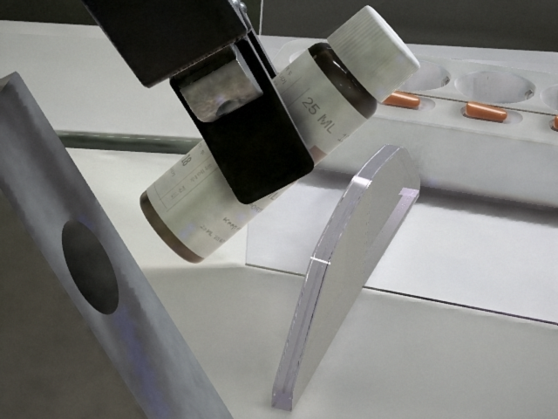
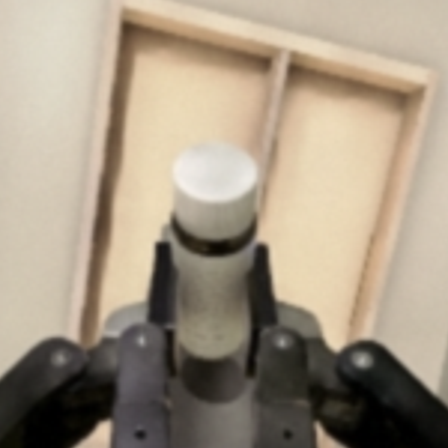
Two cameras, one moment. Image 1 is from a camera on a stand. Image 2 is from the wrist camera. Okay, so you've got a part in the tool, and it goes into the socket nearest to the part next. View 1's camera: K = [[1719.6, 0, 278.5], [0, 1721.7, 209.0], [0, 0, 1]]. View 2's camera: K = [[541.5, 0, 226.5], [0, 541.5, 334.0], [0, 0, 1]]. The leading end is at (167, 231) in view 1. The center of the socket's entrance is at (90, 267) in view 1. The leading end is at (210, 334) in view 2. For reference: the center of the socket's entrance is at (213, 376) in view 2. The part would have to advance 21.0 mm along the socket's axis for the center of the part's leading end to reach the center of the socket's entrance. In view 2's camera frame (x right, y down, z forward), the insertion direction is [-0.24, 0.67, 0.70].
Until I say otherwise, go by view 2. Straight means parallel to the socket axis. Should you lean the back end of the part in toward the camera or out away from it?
away
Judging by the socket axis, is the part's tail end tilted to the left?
Yes
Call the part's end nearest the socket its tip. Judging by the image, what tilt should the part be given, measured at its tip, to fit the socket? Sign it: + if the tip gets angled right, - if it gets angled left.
-8.1°
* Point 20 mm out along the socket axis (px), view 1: (156, 237)
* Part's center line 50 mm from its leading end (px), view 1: (311, 106)
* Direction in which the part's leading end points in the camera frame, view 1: [-0.75, 0.64, 0.18]
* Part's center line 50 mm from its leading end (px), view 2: (213, 244)
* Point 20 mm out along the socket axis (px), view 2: (225, 342)
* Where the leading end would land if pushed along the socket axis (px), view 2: (199, 369)
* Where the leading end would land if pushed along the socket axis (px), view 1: (99, 262)
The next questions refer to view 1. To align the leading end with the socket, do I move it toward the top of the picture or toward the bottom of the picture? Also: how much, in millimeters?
0 mm
